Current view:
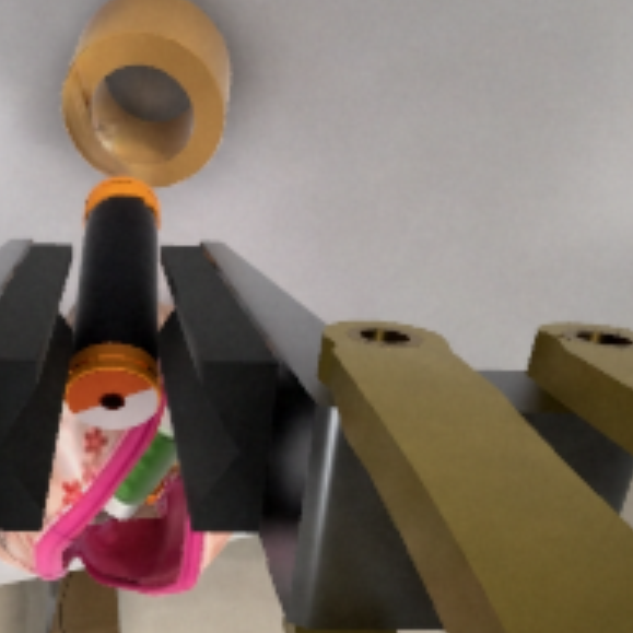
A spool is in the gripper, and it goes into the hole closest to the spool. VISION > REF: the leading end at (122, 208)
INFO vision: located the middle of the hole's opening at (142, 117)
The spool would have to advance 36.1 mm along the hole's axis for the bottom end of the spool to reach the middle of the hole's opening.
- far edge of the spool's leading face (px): (115, 238)
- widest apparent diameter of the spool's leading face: 75 px
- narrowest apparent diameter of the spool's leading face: 64 px
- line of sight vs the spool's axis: 35°
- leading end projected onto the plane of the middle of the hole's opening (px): (144, 118)
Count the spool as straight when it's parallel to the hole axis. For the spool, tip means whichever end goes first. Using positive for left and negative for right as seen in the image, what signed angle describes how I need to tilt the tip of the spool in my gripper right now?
-6°
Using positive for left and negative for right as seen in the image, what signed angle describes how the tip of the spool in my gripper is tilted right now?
6°
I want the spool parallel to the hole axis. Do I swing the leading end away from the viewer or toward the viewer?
toward
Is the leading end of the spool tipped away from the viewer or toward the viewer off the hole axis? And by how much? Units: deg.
6° away
